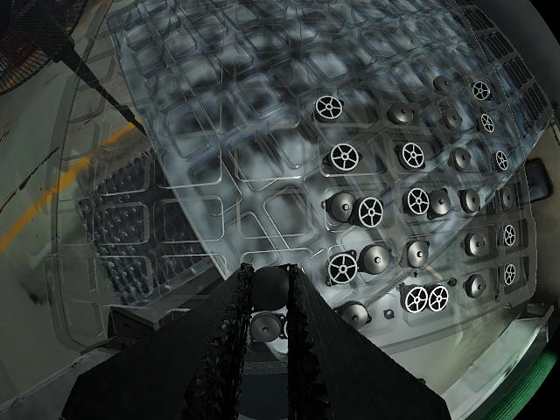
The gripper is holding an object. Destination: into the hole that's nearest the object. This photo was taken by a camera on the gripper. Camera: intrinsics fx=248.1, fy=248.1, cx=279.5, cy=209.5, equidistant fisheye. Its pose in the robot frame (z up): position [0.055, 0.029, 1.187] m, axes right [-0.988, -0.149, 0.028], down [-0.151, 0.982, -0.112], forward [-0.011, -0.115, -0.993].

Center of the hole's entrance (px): (278, 273)
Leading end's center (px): (270, 288)
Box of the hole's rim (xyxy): [238, 246, 317, 299]
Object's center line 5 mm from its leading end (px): (270, 288)
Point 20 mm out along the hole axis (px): (279, 280)
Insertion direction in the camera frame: [-0.03, 0.11, 0.99]
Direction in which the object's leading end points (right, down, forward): [-0.04, 0.26, 0.97]
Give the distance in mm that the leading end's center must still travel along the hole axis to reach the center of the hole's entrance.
Unclear from nearly end-on: about 22 to 36 mm. A side view would settle it.
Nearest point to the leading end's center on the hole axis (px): (279, 284)
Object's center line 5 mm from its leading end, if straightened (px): (270, 290)
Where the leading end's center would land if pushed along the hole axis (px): (270, 276)
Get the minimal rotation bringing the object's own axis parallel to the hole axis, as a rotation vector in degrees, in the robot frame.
[-8, -1, 0]
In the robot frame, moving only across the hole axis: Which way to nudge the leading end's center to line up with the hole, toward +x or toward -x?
-x
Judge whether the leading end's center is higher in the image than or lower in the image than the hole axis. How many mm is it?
1.7 mm lower
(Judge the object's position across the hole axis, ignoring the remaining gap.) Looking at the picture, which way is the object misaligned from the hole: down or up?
Down
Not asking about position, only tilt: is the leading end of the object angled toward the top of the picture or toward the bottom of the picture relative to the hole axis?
Down
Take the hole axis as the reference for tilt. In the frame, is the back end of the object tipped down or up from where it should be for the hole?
up
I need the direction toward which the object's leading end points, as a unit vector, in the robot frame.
[-0.01, 0.15, -0.99]
